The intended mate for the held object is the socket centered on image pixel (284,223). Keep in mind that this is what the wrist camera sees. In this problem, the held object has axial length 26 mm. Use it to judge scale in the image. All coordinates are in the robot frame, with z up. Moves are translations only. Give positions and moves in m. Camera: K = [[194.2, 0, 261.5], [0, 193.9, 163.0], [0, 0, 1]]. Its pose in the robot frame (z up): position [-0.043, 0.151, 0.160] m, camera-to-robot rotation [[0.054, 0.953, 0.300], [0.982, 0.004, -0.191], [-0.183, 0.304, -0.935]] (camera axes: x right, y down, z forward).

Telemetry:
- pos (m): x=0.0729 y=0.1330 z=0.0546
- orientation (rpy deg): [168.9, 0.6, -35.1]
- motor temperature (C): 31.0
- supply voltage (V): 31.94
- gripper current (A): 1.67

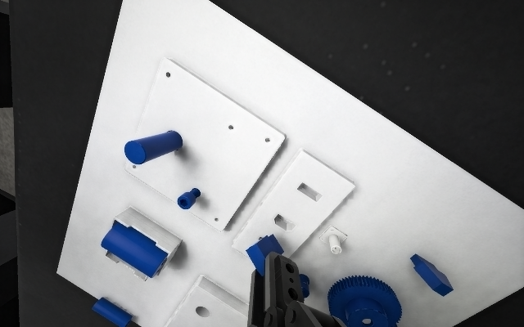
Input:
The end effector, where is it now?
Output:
x=0.0729 y=0.1330 z=0.0546
